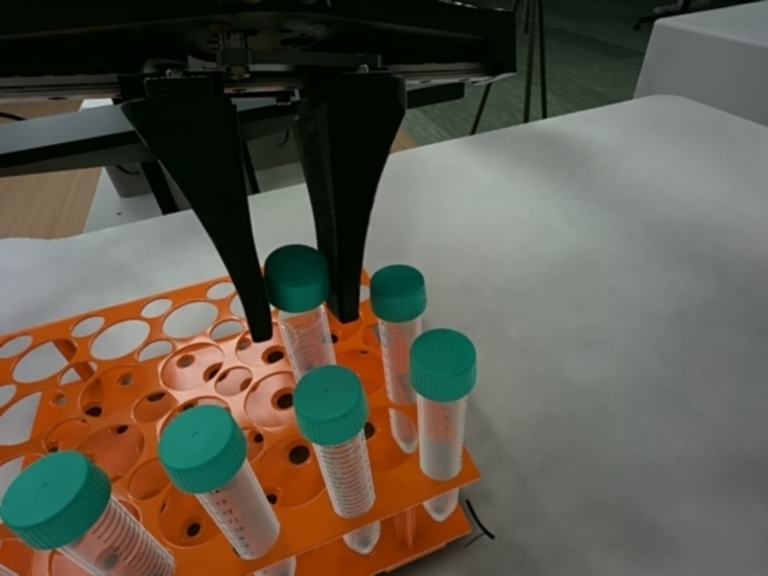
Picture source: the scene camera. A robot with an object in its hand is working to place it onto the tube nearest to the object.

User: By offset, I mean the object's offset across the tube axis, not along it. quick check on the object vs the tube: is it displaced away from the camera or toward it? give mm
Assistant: away from the camera, 2.6 mm
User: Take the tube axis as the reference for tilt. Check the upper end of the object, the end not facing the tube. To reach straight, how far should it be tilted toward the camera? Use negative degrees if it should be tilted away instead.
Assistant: -10°
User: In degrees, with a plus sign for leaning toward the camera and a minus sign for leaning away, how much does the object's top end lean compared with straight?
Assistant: +10°
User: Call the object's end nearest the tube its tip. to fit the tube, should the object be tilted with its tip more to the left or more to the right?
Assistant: right
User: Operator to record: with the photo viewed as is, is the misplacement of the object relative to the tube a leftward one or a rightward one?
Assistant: Rightward
